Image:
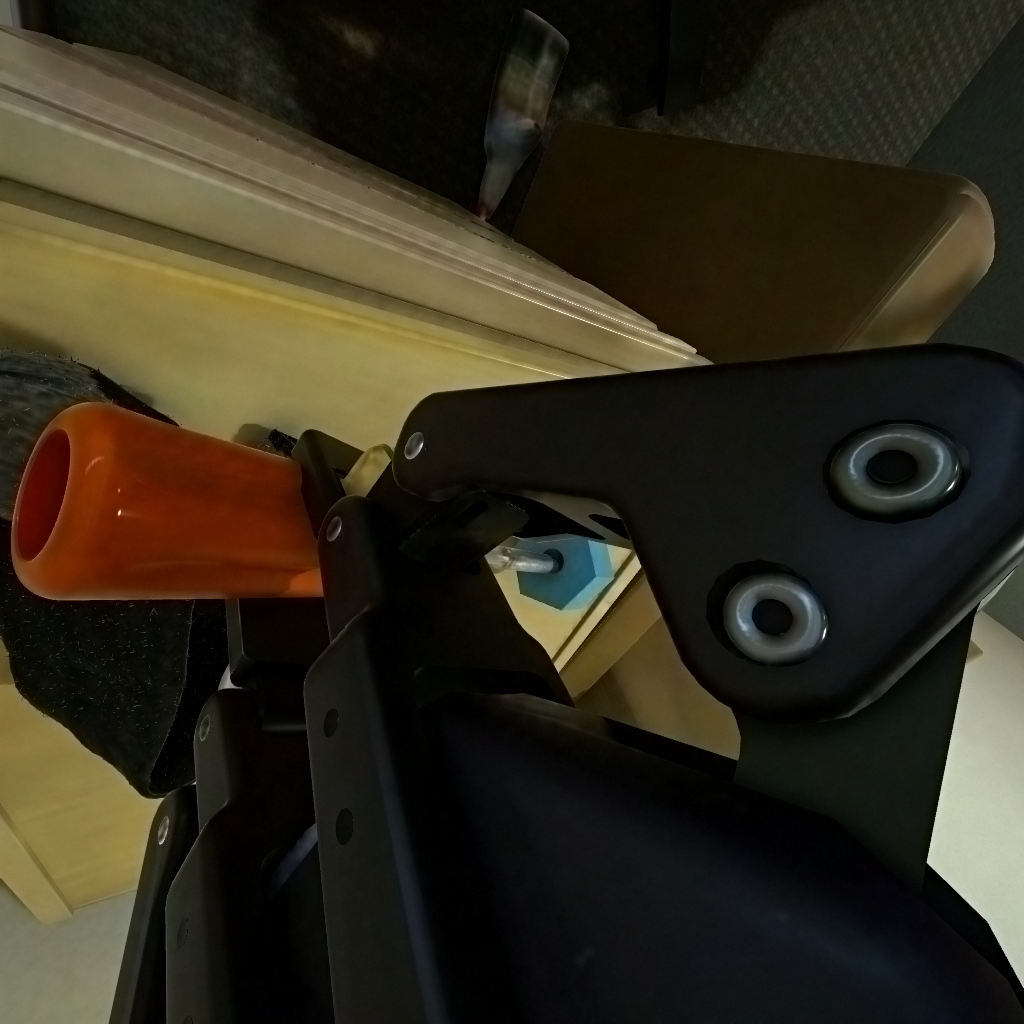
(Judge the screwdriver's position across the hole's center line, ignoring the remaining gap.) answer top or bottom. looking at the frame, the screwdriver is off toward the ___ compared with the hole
bottom
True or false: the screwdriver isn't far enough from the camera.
True
